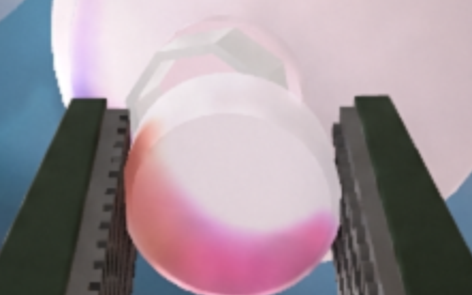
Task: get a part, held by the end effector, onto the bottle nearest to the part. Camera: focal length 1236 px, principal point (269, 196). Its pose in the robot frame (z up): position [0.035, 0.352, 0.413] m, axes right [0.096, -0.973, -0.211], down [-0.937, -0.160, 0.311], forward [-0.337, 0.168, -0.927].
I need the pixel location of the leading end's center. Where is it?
(232, 169)

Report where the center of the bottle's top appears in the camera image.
(200, 120)

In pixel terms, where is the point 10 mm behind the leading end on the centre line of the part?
(232, 191)

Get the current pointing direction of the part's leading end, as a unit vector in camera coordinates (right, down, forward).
[-0.03, -0.30, 0.95]

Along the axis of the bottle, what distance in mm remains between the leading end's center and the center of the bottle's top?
8.4 mm

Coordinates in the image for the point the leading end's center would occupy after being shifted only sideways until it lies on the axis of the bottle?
(184, 135)

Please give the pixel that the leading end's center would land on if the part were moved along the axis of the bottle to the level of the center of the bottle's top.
(246, 151)

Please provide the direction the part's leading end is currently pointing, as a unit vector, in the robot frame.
[-0.04, 0.24, -0.97]

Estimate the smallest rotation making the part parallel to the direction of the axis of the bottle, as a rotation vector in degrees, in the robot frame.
[-14, -2, 0]

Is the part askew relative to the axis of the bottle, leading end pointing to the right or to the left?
Left

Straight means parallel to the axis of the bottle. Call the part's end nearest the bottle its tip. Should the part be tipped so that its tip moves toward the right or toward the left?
Its tip should move toward the right.

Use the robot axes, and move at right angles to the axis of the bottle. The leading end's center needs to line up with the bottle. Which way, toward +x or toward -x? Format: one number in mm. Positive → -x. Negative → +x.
-3.6

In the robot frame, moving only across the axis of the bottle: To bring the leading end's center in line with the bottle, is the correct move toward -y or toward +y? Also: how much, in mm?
+y, 7.0 mm

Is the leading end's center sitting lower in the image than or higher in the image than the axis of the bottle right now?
Lower

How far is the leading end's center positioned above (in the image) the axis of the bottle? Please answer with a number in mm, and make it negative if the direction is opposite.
-4.3
